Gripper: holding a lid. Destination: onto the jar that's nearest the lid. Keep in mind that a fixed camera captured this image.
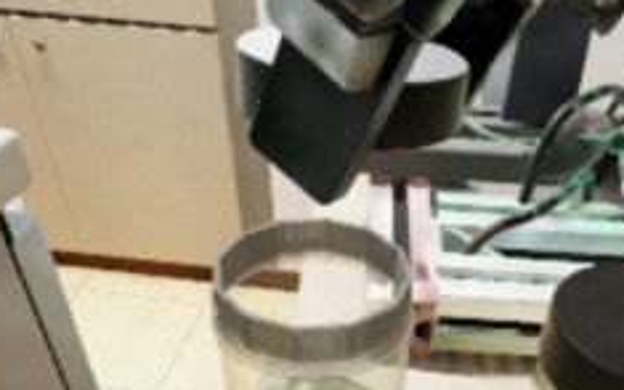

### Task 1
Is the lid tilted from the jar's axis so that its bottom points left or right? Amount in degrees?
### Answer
Left, 2°
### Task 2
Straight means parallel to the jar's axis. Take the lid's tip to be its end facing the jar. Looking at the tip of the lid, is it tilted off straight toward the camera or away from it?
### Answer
Toward
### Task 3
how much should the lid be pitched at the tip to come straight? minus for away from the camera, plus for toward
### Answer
-5°
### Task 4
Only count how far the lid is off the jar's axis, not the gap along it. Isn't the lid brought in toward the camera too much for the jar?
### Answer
No
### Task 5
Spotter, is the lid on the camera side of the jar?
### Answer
No
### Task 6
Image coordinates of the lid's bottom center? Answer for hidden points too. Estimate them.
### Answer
(351, 111)
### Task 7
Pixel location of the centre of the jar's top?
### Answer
(314, 267)
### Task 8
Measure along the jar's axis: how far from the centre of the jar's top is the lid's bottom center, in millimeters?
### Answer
23.4 mm
